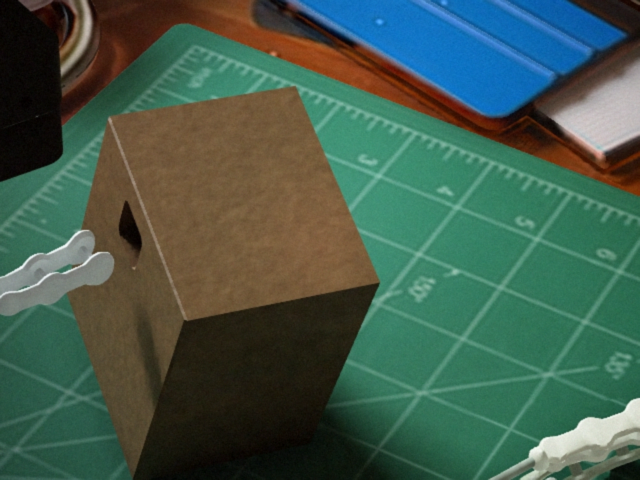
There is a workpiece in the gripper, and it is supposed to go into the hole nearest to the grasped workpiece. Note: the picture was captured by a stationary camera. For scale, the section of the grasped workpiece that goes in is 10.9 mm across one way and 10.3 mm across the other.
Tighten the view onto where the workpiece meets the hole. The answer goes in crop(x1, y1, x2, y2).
crop(0, 130, 240, 370)
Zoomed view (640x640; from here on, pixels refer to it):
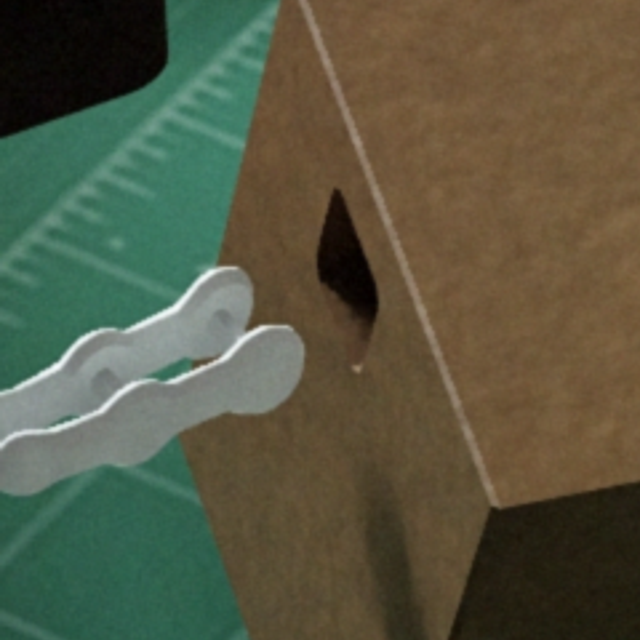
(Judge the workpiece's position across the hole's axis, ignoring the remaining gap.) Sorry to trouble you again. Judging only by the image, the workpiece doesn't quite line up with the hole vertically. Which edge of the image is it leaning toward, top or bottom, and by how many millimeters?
Bottom, 2.7 mm
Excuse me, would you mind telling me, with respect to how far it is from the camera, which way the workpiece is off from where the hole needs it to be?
Too far from the camera
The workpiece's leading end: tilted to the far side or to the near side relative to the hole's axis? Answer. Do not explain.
Far side
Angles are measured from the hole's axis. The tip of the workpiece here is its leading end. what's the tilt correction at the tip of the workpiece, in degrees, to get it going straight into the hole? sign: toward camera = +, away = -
+9°
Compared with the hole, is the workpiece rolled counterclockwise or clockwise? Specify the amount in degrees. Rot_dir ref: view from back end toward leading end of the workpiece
11° counterclockwise
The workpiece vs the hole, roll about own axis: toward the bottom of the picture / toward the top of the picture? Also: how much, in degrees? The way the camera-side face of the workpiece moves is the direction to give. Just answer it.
11° up
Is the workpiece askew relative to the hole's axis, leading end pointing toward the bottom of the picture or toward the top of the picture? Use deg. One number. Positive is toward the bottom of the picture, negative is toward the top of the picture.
-11
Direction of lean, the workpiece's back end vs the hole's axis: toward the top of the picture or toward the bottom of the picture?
Down
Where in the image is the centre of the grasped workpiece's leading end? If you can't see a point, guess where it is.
[277, 326]
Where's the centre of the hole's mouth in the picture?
[346, 281]
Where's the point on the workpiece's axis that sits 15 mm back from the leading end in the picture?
[130, 387]
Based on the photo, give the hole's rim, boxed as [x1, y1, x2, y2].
[312, 177, 381, 384]
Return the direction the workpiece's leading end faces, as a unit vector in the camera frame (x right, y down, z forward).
[0.80, -0.35, 0.49]
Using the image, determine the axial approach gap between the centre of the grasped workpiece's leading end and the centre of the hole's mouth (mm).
5.1
